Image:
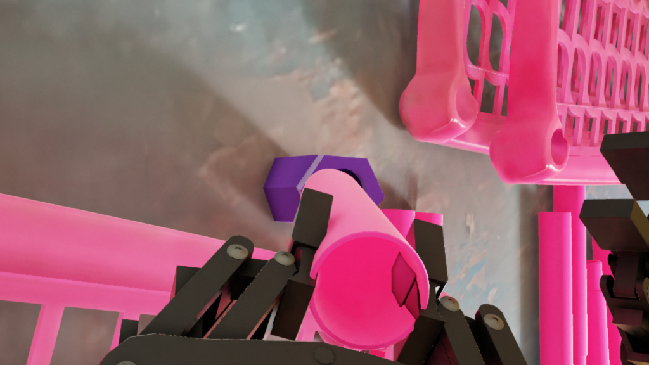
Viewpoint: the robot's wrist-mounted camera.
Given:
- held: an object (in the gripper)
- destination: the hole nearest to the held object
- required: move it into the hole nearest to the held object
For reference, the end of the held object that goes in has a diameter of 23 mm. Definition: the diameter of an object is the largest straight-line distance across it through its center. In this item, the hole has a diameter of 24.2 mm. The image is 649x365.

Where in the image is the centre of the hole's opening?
(343, 193)
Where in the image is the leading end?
(328, 194)
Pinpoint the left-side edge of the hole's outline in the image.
(318, 193)
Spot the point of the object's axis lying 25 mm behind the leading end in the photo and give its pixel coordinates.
(331, 201)
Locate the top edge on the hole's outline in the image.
(343, 168)
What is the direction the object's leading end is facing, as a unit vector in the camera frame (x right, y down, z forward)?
[-0.04, -0.11, 0.99]
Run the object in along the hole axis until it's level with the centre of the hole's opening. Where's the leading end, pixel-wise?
(321, 190)
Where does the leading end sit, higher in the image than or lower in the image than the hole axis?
Higher
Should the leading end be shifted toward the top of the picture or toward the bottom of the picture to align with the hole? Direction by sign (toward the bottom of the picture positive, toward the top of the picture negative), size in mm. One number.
1.8
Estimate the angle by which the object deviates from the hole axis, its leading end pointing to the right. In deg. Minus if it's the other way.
3.5
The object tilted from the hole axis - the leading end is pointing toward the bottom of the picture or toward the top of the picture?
Up
